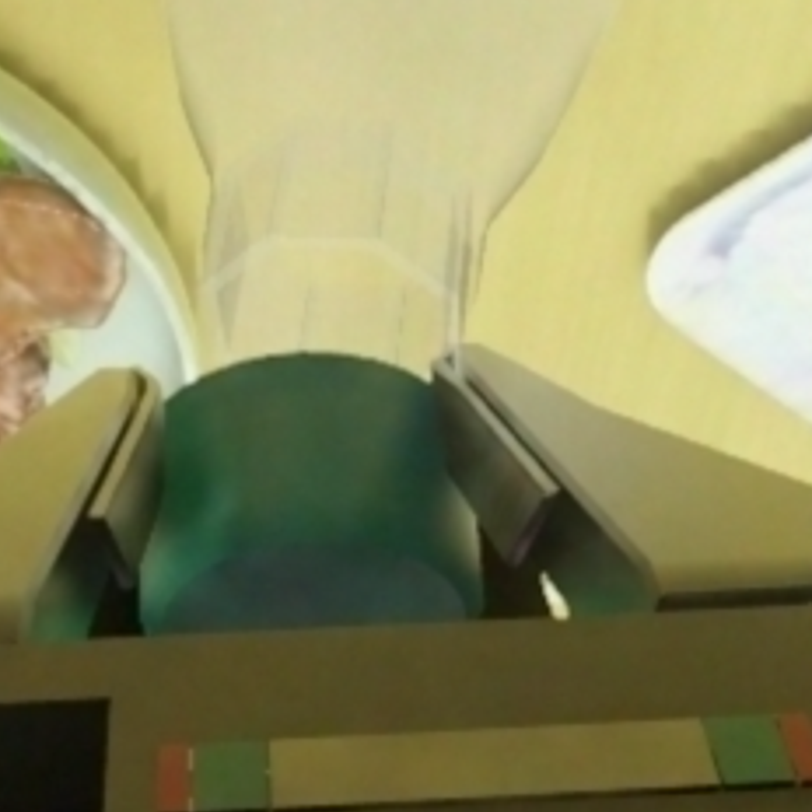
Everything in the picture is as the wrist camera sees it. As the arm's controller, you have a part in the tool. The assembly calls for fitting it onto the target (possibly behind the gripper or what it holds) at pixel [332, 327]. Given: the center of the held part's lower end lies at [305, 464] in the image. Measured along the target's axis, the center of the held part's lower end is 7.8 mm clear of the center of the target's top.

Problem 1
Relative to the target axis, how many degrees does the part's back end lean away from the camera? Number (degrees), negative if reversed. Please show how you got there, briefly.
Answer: Leading end at [305, 464]
10 mm back along its center line: [309, 551]
If it were straight, that would be at [292, 551]
The difference has a component of 2.1 px toward the camera
At about 6.2 px/mm, that's 2.1 / 6.2 = 0.3 mm
Its back end leans asin(0.3 / 10) = 2° that way, so its leading end points away from the camera
=> -2
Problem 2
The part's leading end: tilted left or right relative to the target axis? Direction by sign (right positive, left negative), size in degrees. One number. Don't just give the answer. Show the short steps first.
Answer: Leading end at [305, 464]
10 mm back along its center line: [309, 551]
If it were straight, that would be at [292, 551]
The difference has a component of 16.7 px right
At about 11.05 px/mm, that's 16.7 / 11.05 = 1.5 mm
Its back end leans asin(1.5 / 10) = 9° that way, so its leading end points left
=> -9
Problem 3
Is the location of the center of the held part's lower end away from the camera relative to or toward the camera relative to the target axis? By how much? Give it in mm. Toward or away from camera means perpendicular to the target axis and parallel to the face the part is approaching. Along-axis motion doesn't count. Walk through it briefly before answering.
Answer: Leading end at [305, 464], target at [332, 327]
Gap along the axis ≈ 7.8 mm
Pushed straight on, it lands at [315, 400]
Its miss has a component of 74.2 px away from the camera
Scale that way ≈ 6.86 px/mm
Offset = 74.2 / 6.86 = 10.8 mm
=> away, 10.8 mm
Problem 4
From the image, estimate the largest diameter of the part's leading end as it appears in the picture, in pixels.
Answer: 341 px
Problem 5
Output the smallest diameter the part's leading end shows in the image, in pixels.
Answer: 211 px
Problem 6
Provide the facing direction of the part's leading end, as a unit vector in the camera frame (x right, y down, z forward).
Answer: [-0.05, -0.81, 0.59]
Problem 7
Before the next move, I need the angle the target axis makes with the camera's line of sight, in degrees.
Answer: 49 degrees
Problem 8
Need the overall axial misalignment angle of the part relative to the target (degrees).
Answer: 9 degrees
